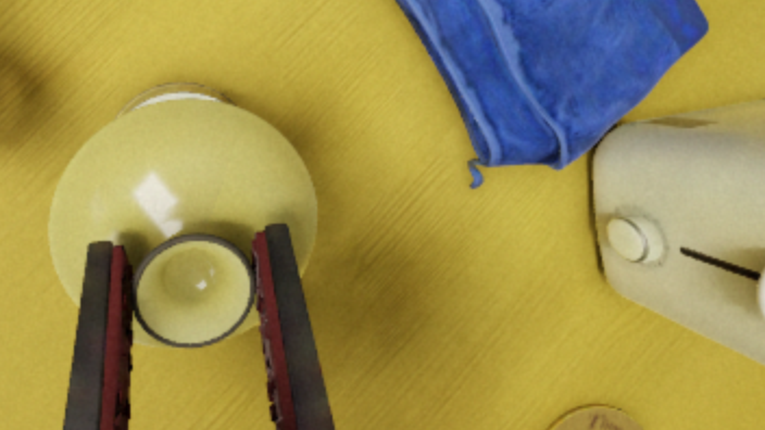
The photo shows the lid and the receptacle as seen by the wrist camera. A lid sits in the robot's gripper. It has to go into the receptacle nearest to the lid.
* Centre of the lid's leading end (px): x=188, y=226
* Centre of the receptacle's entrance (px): x=183, y=174
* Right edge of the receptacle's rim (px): x=262, y=172
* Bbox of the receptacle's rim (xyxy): [101, 94, 261, 253]
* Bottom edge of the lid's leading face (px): x=187, y=344
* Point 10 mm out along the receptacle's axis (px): x=183, y=178
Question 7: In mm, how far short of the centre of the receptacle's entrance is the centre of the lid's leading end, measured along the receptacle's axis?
Unclear when looking along the axis: probably 103 to 132 mm. A side view would help.
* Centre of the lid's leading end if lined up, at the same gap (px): x=185, y=273
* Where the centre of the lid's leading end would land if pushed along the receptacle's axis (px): x=184, y=150
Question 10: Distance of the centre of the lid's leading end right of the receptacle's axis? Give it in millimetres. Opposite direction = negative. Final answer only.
0.9
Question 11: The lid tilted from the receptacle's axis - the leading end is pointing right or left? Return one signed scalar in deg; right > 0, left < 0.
-2
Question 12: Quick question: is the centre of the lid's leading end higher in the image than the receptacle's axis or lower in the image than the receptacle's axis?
Higher
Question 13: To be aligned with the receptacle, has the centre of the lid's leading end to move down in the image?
Yes
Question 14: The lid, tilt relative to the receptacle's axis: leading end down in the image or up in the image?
Up
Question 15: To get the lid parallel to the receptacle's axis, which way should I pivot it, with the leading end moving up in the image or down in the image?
Down
